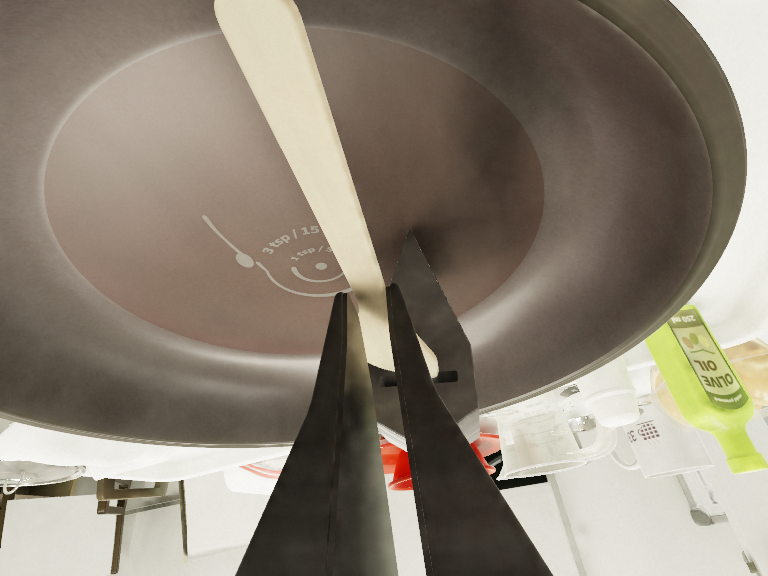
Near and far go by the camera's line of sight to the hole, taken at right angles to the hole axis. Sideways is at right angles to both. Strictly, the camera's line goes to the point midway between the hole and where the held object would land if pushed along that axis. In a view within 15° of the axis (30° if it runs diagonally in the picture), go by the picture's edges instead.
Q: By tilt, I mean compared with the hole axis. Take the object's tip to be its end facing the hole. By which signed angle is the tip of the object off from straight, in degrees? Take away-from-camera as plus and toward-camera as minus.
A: +2°

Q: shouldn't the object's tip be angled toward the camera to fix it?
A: yes

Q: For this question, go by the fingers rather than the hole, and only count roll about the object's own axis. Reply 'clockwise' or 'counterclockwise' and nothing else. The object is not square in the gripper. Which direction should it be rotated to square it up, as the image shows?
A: counterclockwise

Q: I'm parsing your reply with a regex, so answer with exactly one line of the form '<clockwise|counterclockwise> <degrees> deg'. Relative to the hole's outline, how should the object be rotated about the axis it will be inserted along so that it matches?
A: counterclockwise 17 deg

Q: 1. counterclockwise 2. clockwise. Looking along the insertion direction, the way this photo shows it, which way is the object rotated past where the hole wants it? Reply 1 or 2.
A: 2

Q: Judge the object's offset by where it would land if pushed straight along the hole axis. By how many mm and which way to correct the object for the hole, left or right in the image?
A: 4.3 mm right

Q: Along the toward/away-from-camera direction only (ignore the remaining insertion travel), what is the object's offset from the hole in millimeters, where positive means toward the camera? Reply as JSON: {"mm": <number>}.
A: {"mm": -2.2}
